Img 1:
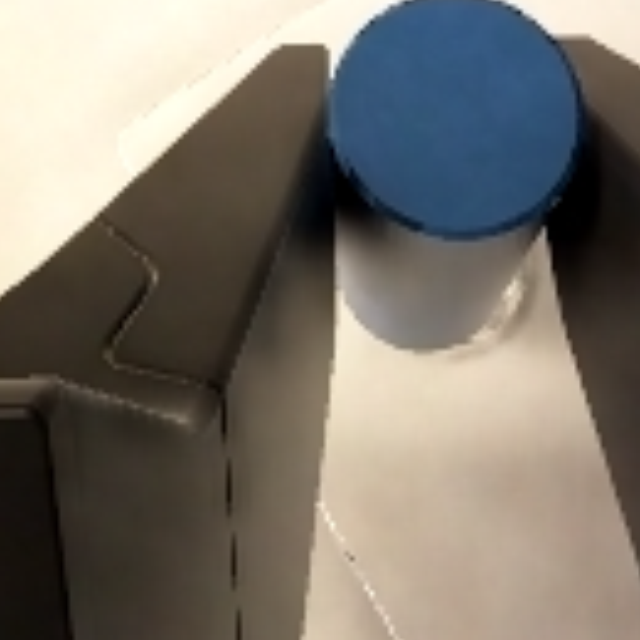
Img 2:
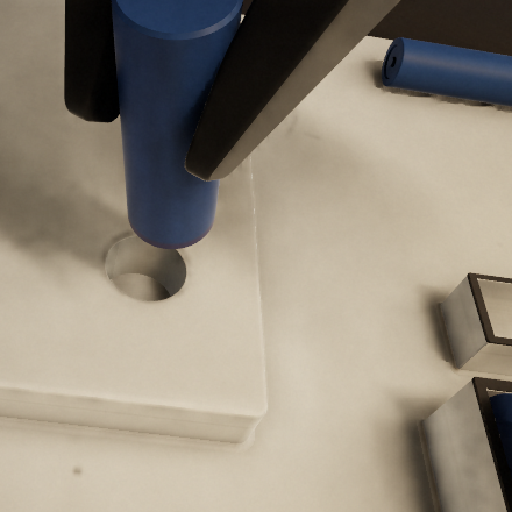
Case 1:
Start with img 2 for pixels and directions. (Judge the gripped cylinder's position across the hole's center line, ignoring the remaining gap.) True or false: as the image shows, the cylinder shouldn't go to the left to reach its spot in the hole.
False
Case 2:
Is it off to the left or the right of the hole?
right
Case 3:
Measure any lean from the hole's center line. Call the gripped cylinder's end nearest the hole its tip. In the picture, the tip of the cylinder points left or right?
right
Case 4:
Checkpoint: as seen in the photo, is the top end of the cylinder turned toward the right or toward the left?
left
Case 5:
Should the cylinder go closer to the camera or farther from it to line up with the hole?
Farther
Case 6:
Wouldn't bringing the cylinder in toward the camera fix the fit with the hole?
No
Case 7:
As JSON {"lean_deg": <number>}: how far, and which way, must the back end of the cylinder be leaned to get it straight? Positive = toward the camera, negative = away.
{"lean_deg": -11}
